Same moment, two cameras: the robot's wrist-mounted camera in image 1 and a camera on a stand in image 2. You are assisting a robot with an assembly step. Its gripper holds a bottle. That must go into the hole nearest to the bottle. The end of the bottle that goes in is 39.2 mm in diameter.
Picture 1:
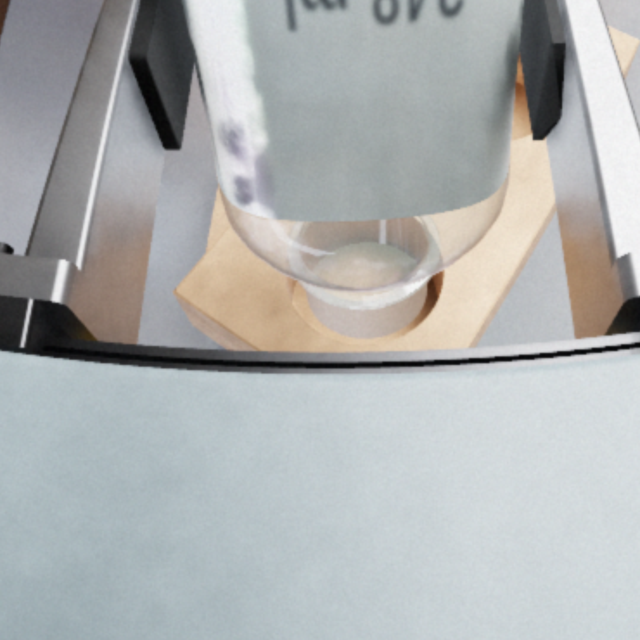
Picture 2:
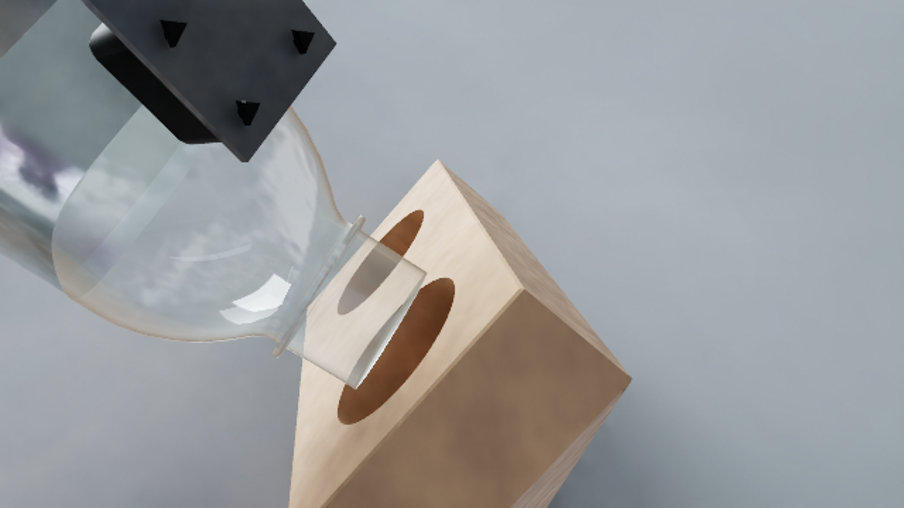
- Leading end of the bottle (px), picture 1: [366, 288]
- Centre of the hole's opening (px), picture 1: [364, 270]
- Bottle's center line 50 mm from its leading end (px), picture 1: [359, 170]
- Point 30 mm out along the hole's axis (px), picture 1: [363, 229]
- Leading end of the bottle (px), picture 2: [391, 330]
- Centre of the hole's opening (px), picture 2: [394, 348]
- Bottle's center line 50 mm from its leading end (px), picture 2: [212, 220]
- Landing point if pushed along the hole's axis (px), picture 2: [409, 343]
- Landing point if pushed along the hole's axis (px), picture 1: [366, 295]

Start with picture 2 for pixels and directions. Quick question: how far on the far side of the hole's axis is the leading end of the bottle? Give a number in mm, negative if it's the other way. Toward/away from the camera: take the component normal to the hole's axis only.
-7

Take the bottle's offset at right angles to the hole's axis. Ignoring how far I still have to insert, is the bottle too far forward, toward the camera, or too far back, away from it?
It's too far forward.

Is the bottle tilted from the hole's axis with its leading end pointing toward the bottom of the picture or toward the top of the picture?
Up

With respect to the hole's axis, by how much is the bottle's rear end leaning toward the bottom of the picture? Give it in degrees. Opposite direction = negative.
6.0

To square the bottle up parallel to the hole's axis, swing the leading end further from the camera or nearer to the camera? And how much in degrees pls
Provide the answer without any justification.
Further, 13.1°

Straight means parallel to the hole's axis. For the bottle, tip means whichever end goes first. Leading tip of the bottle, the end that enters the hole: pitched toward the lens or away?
Toward the lens

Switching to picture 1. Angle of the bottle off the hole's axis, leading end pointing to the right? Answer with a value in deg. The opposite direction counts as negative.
1.3

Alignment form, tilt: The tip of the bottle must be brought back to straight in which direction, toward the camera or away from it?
The tip must be brought back 14.3° away from the camera.

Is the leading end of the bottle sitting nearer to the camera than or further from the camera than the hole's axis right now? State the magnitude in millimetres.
Nearer, 8 mm

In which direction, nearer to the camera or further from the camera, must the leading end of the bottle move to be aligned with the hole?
Further
